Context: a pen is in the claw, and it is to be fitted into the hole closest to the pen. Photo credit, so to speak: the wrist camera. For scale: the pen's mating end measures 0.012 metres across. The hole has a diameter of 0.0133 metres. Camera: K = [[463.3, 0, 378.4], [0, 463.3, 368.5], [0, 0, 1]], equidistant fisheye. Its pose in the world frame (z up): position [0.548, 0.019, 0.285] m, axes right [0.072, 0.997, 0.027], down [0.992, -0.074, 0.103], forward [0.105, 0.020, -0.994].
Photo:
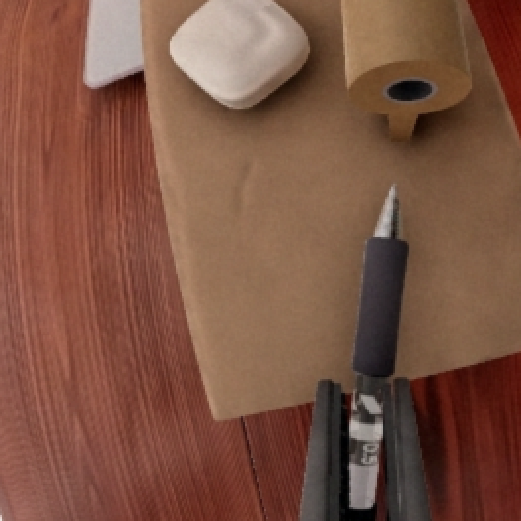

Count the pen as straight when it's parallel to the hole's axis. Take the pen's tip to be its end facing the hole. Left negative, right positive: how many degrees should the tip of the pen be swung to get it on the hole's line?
-11°

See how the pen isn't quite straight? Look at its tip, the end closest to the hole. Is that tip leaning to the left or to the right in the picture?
Right

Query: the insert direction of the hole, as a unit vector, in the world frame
[-1.00, 0.00, 0.00]

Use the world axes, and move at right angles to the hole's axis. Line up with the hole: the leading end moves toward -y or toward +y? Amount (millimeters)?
+y, 7.0 mm

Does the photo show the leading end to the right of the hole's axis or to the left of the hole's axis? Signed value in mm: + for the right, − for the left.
-6.8

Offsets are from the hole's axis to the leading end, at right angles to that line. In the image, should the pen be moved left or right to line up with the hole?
Right

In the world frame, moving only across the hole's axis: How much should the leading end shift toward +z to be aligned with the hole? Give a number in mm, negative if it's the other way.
-0.8

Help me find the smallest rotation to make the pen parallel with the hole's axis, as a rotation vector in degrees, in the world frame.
[0, -5, 10]

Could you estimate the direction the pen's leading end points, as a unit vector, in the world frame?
[-0.98, 0.18, 0.08]

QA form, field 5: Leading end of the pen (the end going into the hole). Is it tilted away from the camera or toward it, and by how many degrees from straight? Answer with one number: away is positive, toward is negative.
-3°

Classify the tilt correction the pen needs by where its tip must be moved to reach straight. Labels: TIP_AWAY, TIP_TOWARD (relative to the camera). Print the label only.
TIP_AWAY

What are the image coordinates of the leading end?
[394, 182]

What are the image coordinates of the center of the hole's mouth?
[410, 90]

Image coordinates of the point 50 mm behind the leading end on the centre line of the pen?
[373, 362]

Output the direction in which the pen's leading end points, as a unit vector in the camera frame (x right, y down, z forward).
[0.11, -0.98, -0.18]

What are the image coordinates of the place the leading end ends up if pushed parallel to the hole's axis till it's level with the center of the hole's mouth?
[386, 90]

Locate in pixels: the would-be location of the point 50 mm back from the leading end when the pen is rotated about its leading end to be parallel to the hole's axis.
[407, 364]

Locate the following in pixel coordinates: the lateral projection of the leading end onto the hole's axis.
[419, 182]
